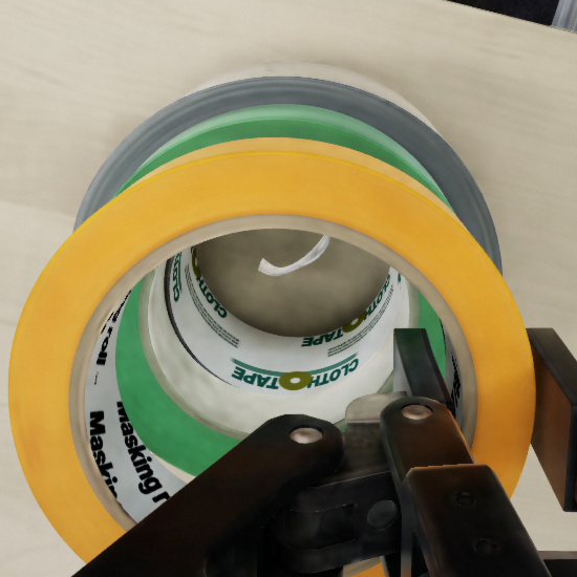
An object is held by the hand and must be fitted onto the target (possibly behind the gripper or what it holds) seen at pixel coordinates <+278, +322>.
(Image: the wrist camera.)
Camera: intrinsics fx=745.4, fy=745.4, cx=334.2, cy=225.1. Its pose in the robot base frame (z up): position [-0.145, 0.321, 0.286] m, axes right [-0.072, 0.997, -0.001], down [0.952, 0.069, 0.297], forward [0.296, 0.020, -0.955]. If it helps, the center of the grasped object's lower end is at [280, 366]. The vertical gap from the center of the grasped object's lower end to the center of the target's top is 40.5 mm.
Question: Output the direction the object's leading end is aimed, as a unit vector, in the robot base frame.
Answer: [0.07, -0.01, -1.00]
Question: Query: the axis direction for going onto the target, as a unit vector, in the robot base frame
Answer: [0.00, 0.00, -1.00]
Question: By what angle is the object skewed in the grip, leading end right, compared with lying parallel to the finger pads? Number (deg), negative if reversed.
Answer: 0
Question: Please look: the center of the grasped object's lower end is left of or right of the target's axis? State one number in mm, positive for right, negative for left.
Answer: +2.4
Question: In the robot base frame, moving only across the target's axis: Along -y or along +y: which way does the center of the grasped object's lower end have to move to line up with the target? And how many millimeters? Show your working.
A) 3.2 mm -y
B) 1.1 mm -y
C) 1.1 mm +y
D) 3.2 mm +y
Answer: Move right ≈ -2.4 mm, along [0.10, 1.00, 0.00]
Move farther from the camera ≈ 8.1 mm, along [1.00, -0.10, 0.00]
y: -2.4 × 1.0 + 8.1 × -0.1 = -3.2 mm
Answer: A
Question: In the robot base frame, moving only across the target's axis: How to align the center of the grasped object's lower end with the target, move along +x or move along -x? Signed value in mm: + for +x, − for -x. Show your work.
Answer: Move right ≈ -2.4 mm, along [0.10, 1.00, 0.00]
Move farther from the camera ≈ 8.1 mm, along [1.00, -0.10, 0.00]
x: -2.4 × 0.1 + 8.1 × 1.0 = 7.9 mm
Answer: +7.9
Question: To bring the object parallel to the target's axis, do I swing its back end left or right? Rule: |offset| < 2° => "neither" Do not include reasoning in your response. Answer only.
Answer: neither
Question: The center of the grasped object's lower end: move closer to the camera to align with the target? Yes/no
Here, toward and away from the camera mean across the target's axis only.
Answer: no
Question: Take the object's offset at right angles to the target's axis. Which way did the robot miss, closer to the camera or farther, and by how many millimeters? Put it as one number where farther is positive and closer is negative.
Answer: -8.1 mm
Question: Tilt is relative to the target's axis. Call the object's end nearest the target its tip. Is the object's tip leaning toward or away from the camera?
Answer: It's leaning away from the camera.
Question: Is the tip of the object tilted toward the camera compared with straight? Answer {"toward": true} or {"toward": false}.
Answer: {"toward": false}
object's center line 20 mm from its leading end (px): [274, 406]
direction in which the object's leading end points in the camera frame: [-0.01, -0.23, 0.97]
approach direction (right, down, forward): [0.00, -0.30, 0.95]
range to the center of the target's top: 21.6 cm
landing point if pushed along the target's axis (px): [290, 297]
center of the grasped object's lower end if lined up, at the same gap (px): [265, 395]
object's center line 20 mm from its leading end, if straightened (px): [273, 412]
